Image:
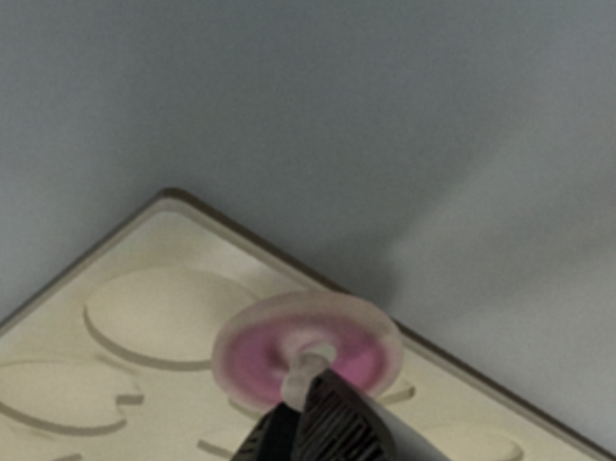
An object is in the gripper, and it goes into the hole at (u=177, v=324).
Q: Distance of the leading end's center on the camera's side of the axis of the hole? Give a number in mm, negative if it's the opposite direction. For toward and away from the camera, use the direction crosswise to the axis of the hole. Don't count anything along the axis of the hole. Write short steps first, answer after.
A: Leading end at (304, 354), hole at (177, 324)
Gap along the axis ≈ 7.8 mm
Pushed straight in, it lands at (306, 324)
Its miss has a component of 14.7 px nearer to the camera
Scale that way ≈ 2.38 px/mm
Offset = 14.7 / 2.38 = 6.2 mm
Final answer: 6.2

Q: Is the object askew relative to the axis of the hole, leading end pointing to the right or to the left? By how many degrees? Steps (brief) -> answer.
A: Leading end at (304, 354)
10 mm back along its center line: (301, 391)
If it were straight, that would be at (301, 393)
The difference has a component of 1.2 px to the left
At about 4.66 px/mm, that's 1.2 / 4.66 = 0.3 mm
Its back end leans asin(0.3 / 10) = 2° that way, so its leading end points to the right
Final answer: Right, 2 deg

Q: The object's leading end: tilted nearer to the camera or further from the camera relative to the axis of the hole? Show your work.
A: Leading end at (304, 354)
10 mm back along its center line: (301, 391)
If it were straight, that would be at (301, 393)
The difference has a component of 2.6 px nearer to the camera
At about 2.25 px/mm, that's 2.6 / 2.25 = 1.2 mm
Its back end leans asin(1.2 / 10) = 7° that way, so its leading end points further from the camera
Final answer: Further

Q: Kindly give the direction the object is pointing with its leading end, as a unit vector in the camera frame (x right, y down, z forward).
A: [0.06, -0.80, 0.60]

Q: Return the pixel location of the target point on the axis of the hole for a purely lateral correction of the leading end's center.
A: (172, 353)
